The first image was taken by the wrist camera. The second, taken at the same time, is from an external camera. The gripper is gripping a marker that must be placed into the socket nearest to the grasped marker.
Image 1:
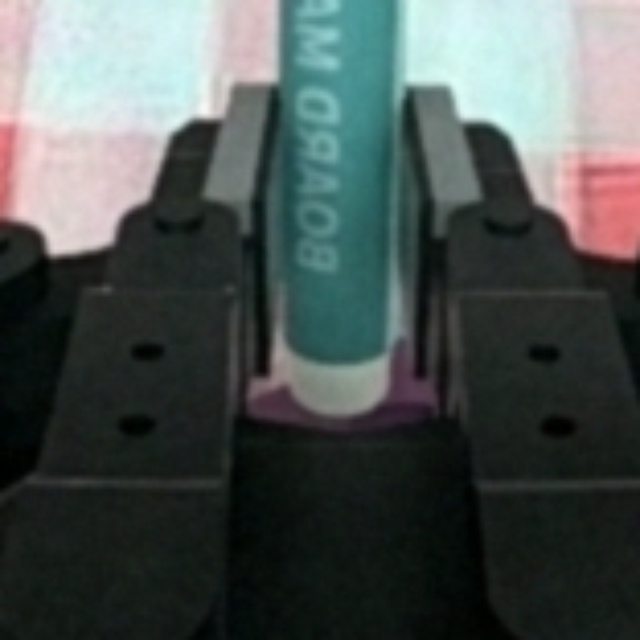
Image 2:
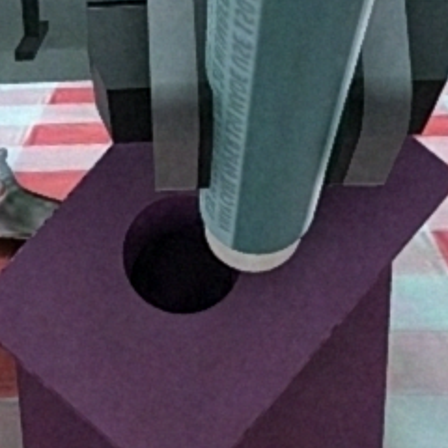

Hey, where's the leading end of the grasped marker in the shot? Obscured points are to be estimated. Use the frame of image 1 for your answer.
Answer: [338, 390]
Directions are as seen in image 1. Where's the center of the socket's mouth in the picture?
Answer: [408, 427]
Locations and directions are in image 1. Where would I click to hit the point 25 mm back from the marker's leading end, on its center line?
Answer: [340, 239]
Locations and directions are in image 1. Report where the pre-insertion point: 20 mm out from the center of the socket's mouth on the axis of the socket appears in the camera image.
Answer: [411, 300]
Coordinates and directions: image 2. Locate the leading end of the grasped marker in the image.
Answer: [252, 229]
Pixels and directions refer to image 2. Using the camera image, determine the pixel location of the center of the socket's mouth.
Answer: [182, 254]
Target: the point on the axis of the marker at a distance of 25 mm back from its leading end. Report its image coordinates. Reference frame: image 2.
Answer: [264, 152]
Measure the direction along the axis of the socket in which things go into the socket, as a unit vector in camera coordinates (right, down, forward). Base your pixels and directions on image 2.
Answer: [0.04, 0.12, 0.99]
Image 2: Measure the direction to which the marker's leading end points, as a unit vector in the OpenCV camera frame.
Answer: [0.04, 0.35, 0.94]
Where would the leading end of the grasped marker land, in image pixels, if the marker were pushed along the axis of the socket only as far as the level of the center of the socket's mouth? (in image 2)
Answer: [249, 237]
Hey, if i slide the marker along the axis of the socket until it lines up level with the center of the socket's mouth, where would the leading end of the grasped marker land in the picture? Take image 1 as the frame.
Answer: [338, 434]
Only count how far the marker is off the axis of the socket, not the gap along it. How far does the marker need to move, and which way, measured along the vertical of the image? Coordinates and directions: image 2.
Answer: 3 mm toward the bottom
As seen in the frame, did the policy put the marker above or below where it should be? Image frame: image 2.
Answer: Above
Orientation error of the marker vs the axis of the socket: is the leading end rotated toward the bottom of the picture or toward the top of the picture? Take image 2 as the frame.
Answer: Down
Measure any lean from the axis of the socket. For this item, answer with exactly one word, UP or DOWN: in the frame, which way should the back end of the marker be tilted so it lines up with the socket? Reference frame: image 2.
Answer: DOWN
